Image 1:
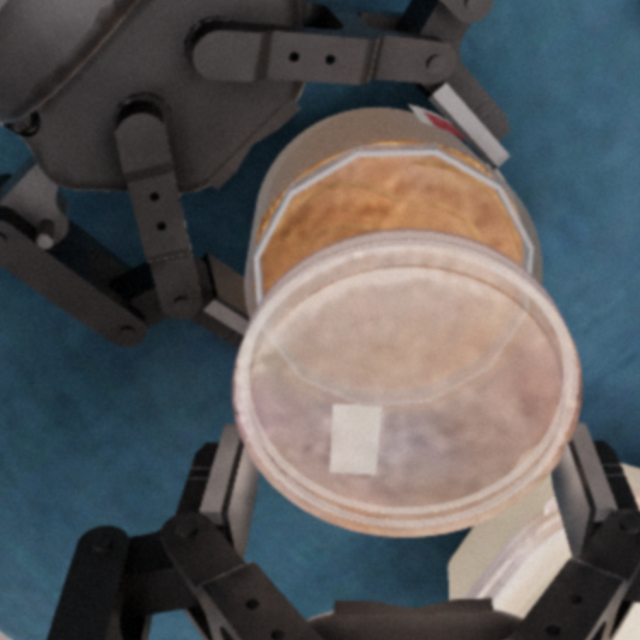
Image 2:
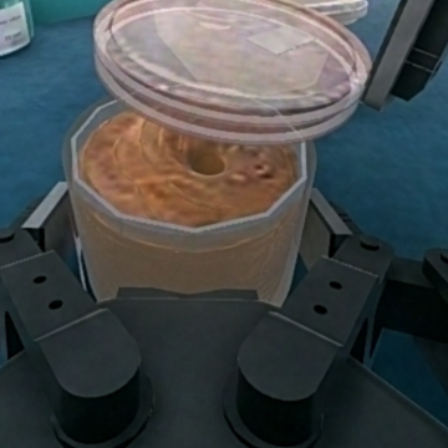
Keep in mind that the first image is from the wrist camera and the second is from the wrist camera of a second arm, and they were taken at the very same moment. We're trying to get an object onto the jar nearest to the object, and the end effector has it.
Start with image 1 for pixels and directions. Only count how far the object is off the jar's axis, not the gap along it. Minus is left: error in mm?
-4.0 mm
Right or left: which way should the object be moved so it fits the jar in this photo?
right
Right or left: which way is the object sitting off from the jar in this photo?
left
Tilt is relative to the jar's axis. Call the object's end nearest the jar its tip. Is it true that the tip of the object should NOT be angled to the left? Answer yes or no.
no
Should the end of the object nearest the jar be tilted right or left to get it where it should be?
left
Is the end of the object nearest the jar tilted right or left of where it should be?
right
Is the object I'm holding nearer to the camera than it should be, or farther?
It's farther than it should be.
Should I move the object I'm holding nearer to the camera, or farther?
I should move it nearer.
